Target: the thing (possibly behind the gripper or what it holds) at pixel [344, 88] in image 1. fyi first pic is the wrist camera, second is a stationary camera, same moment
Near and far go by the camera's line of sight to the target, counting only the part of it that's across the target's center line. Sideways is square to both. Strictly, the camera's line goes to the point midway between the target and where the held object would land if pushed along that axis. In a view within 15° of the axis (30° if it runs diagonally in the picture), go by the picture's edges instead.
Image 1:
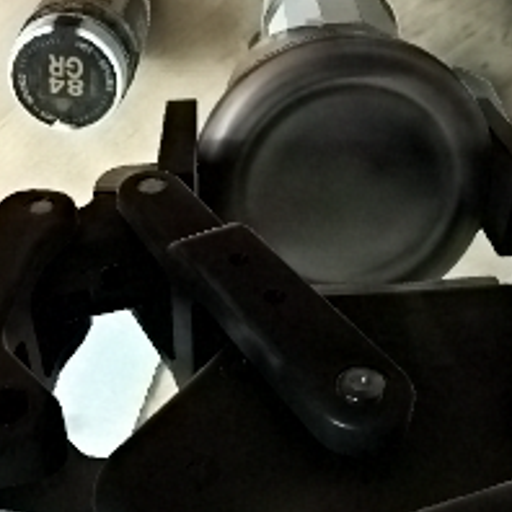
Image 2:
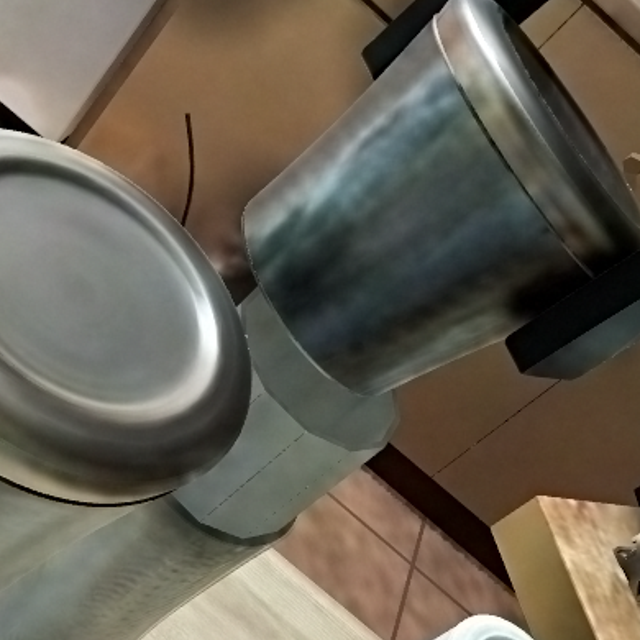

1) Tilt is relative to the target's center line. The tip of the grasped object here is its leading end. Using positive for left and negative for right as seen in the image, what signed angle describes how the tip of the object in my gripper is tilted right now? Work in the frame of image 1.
6°
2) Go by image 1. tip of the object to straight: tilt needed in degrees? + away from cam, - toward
-12°
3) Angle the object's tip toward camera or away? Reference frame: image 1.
toward
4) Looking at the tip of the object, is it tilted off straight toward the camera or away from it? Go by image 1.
Away
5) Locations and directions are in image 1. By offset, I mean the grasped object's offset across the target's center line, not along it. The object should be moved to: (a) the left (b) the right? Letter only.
b
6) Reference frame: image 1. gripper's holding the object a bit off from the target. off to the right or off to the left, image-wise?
to the left
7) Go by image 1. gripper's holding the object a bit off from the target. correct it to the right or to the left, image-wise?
to the right
